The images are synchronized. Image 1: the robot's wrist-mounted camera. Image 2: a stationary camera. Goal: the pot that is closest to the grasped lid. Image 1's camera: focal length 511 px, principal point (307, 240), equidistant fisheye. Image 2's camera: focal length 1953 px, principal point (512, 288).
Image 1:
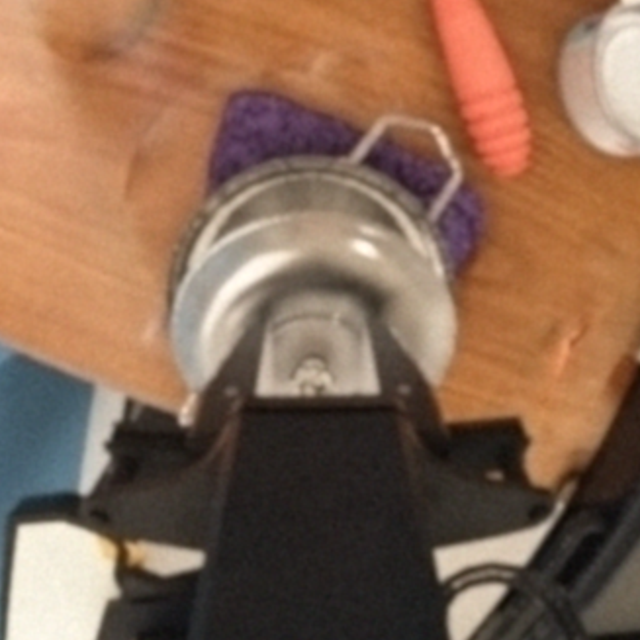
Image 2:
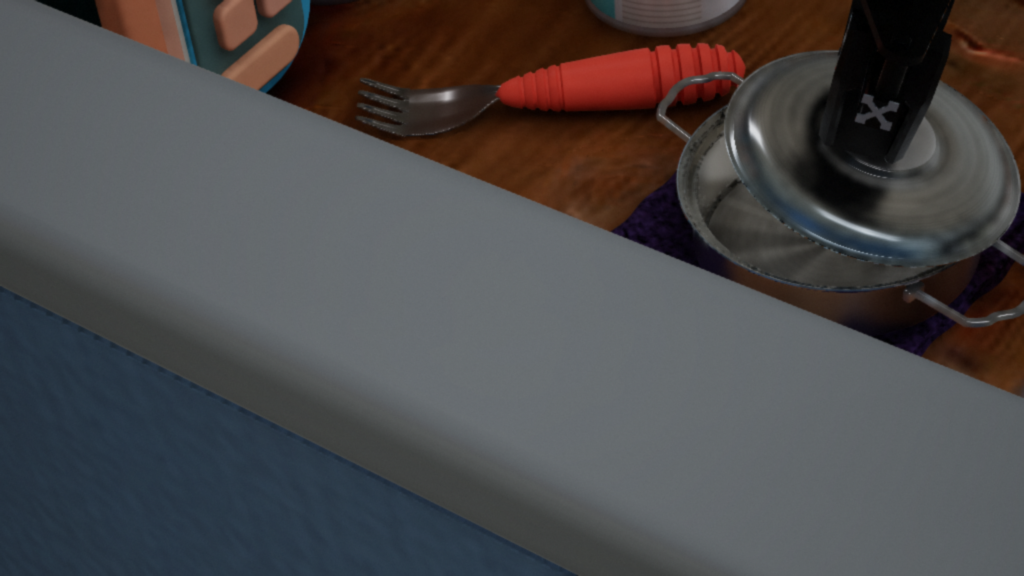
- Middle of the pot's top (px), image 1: (309, 308)
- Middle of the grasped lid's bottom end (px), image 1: (312, 345)
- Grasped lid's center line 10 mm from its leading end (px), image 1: (312, 363)
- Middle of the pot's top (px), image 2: (839, 181)
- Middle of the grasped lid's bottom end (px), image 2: (871, 155)
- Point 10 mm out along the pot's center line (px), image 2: (841, 157)
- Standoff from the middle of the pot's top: 11.4 mm
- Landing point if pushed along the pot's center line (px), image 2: (870, 182)
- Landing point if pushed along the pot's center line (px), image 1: (312, 333)

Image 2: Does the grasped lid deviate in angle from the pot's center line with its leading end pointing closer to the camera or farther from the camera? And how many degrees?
2° farther

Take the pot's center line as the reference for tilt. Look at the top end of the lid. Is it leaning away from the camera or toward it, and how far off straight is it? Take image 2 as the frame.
Toward the camera, 2 degrees

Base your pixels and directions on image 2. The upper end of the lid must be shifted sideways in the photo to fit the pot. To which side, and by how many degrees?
Left, 14°

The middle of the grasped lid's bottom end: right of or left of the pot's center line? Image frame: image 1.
Right
